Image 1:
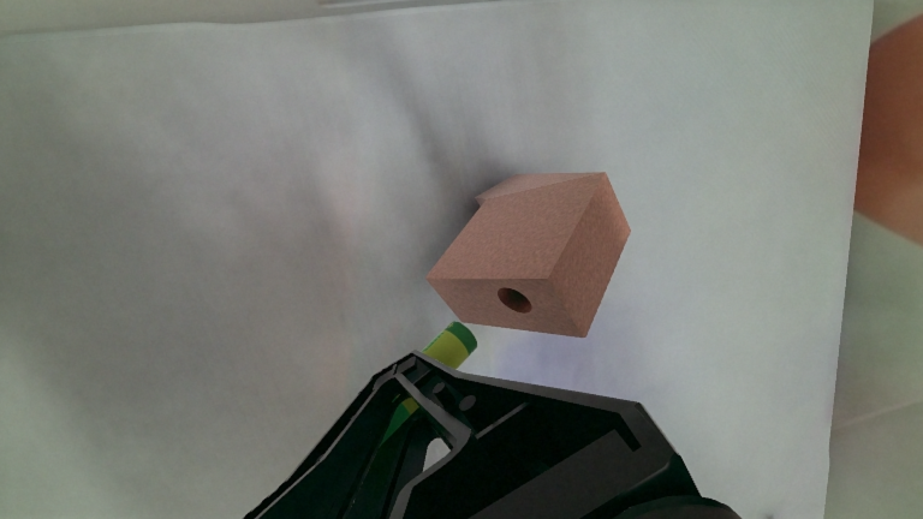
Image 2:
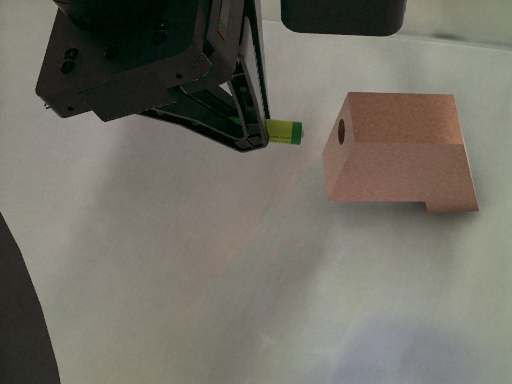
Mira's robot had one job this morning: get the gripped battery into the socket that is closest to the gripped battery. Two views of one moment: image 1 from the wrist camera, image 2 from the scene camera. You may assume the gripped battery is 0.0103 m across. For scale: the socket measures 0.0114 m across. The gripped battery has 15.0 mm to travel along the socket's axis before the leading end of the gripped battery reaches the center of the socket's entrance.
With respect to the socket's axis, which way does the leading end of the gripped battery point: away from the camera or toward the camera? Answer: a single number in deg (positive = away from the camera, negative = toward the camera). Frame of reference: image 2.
-10.7
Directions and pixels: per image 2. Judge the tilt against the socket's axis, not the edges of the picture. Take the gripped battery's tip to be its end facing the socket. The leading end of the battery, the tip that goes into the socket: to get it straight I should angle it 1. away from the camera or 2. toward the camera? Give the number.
1
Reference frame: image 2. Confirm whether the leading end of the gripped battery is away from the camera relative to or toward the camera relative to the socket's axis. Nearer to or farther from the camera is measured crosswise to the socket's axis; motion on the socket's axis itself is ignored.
away
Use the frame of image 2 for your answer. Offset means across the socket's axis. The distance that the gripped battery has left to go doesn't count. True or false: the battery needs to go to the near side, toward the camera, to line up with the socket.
True
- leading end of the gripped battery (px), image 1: [467, 331]
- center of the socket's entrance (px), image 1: [514, 300]
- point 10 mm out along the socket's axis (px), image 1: [499, 326]
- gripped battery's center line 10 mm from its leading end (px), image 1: [443, 355]
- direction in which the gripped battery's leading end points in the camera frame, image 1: [0.67, -0.57, 0.48]
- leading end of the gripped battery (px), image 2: [303, 133]
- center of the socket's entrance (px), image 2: [341, 131]
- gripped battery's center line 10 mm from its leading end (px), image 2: [281, 131]
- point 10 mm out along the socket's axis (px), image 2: [318, 131]
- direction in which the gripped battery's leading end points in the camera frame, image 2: [1.00, 0.09, -0.01]
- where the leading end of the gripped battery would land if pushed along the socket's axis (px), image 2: [336, 134]
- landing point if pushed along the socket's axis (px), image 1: [491, 293]
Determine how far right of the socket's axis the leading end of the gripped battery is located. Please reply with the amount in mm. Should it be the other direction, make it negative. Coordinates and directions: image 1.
-7.0
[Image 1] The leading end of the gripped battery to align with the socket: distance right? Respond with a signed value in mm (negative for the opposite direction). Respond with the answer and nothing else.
7.0
